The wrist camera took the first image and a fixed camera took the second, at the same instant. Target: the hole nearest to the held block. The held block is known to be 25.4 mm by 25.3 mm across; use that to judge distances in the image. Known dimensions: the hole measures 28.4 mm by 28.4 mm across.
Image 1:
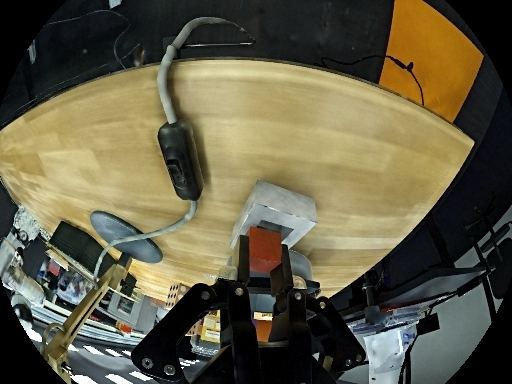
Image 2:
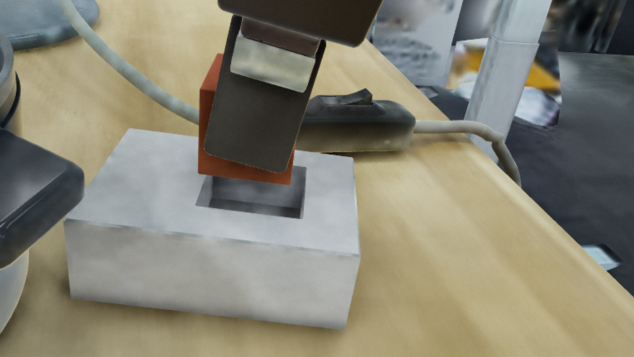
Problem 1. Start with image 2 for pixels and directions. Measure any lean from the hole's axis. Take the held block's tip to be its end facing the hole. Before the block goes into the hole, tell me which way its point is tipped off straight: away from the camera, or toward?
Away
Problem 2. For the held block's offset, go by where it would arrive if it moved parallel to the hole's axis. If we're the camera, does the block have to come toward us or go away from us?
toward us
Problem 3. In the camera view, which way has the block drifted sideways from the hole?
To the left
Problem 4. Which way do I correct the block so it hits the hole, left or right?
right
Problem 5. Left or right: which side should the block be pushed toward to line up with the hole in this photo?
right
